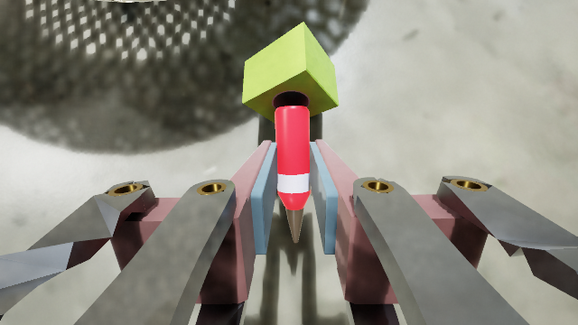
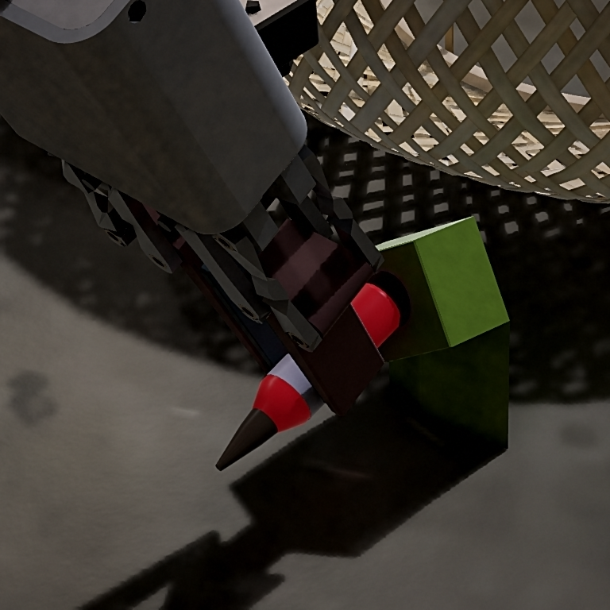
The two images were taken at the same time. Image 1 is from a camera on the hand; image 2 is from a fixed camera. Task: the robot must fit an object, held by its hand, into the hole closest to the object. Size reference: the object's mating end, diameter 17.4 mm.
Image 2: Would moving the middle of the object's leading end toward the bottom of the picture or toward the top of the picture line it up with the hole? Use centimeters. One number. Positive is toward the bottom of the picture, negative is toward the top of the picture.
0.0
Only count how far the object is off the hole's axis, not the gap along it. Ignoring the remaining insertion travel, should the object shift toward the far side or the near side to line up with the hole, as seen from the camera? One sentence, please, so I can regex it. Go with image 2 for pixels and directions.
It should shift toward the far side.
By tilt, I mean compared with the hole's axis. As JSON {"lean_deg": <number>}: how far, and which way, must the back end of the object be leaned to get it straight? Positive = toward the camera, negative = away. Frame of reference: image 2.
{"lean_deg": 18}
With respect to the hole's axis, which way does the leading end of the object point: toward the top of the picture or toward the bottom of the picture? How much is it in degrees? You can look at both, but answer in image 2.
up, 21°
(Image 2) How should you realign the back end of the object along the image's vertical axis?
Tilt it up
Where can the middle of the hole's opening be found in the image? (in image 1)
(290, 102)
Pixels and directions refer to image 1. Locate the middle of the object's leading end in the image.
(291, 107)
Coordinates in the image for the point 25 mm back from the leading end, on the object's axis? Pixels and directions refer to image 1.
(293, 156)
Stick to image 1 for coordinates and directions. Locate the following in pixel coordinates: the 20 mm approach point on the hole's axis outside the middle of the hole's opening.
(291, 137)
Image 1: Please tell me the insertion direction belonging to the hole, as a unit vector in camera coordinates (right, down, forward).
[-0.02, -0.94, 0.34]
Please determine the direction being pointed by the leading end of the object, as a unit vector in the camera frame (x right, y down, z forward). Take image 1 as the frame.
[-0.03, -0.99, -0.13]
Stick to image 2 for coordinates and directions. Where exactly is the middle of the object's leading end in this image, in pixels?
(380, 302)
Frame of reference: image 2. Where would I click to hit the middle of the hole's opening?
(387, 300)
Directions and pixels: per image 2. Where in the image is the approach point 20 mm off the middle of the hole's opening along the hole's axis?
(341, 319)
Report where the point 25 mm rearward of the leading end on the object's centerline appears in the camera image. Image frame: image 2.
(325, 358)
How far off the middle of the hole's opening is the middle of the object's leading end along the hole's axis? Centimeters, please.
0.3 cm
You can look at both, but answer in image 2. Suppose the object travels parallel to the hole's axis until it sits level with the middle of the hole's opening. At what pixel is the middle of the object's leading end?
(388, 299)
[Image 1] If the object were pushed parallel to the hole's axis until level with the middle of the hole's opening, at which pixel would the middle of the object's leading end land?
(291, 102)
